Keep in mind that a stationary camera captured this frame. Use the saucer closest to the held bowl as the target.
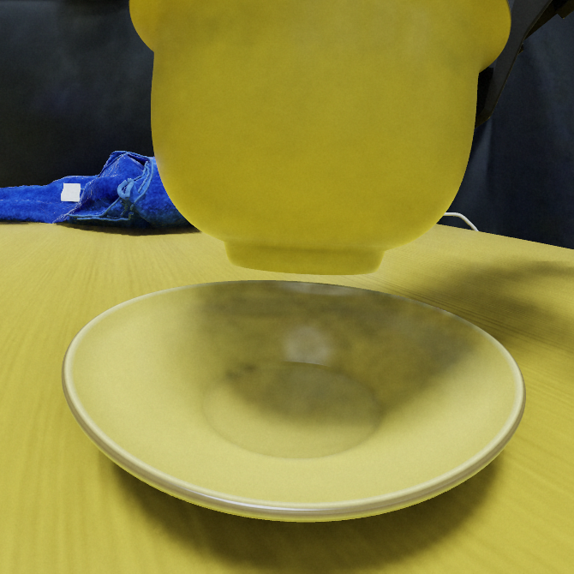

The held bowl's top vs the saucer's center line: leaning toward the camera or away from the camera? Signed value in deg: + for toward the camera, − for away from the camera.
-6
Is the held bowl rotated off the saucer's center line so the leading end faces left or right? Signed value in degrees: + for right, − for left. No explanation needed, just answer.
0
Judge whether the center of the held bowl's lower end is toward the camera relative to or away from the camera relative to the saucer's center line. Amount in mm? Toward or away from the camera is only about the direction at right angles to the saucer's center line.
Away, 7 mm
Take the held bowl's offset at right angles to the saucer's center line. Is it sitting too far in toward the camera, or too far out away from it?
Too far out away from it
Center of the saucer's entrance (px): (296, 336)
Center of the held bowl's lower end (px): (302, 266)
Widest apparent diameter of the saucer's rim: 442 px
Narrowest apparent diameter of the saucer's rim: 215 px
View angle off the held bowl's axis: 84 deg
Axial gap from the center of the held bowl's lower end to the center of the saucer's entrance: 14 mm
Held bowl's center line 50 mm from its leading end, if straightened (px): (318, 46)
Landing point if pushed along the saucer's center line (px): (299, 324)
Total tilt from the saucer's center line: 6 deg
